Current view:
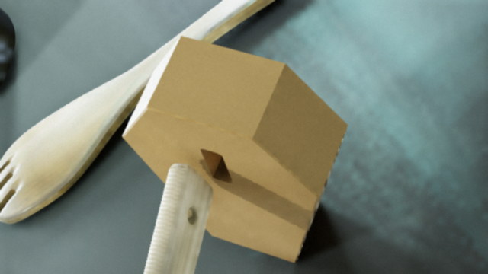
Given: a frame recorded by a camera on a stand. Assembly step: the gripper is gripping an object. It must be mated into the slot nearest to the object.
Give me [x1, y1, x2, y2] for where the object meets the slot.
[50, 44, 280, 274]
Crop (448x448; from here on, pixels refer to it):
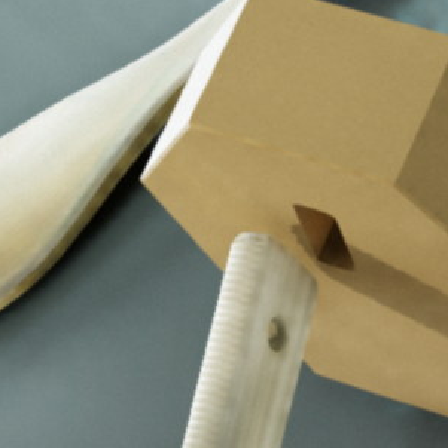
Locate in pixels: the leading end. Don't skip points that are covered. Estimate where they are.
(280, 251)
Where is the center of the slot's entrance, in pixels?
(325, 238)
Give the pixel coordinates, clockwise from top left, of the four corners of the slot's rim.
(291, 202), (334, 214), (358, 273), (317, 261)
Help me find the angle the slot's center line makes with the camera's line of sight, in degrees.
70 deg
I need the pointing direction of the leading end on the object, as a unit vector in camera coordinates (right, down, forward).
[0.23, -0.90, 0.38]
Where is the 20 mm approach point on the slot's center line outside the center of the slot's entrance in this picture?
(283, 334)
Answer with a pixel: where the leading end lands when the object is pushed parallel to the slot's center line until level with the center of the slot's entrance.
(288, 234)
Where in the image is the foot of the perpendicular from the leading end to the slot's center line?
(317, 256)
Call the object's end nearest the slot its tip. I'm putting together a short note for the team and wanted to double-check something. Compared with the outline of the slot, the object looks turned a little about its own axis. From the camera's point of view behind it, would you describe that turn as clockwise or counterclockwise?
Counterclockwise
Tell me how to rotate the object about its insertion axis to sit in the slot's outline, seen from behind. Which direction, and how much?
Clockwise, 13 degrees
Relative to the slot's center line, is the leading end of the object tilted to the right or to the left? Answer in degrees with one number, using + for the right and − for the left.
-9
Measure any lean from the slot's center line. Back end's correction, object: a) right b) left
b
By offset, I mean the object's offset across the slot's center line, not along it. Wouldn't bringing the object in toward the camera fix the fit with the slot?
Yes
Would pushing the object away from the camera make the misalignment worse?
Yes
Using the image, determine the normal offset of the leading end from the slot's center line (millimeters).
9.2 mm
